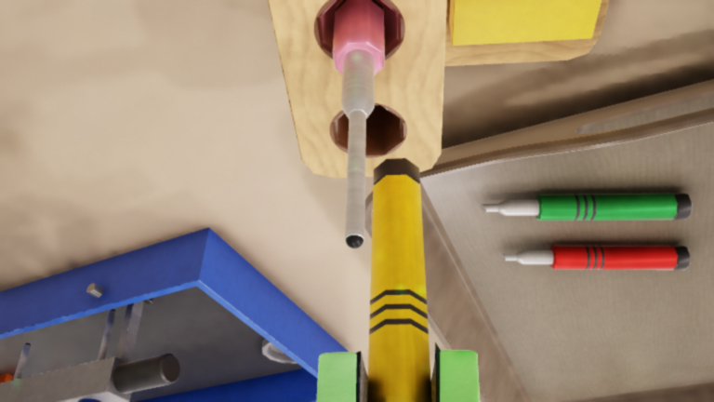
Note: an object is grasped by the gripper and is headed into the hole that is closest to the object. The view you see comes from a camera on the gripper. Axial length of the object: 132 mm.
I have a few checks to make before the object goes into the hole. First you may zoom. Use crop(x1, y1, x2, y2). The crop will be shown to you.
crop(200, 30, 570, 400)
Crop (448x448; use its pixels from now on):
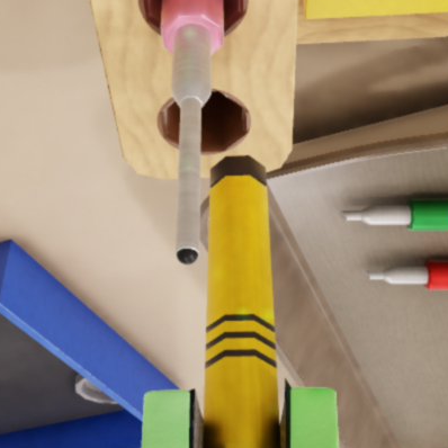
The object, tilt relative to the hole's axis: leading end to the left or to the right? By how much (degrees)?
1° right
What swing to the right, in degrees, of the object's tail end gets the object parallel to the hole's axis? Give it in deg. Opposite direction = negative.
1
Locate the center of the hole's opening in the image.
x=204, y=123
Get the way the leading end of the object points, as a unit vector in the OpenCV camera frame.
[0.04, -0.69, 0.73]
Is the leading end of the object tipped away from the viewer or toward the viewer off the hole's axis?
away
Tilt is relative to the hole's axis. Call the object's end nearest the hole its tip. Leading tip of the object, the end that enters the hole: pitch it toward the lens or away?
Toward the lens
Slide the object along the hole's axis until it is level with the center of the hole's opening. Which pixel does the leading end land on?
x=236, y=111
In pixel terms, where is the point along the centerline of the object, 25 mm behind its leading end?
x=239, y=250
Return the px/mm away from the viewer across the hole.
2.7
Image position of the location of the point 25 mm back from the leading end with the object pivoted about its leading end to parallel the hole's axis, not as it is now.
x=240, y=260
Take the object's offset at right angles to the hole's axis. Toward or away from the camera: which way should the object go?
Away from the camera
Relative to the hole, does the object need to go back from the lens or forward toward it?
Back from the lens, 4.0 mm.
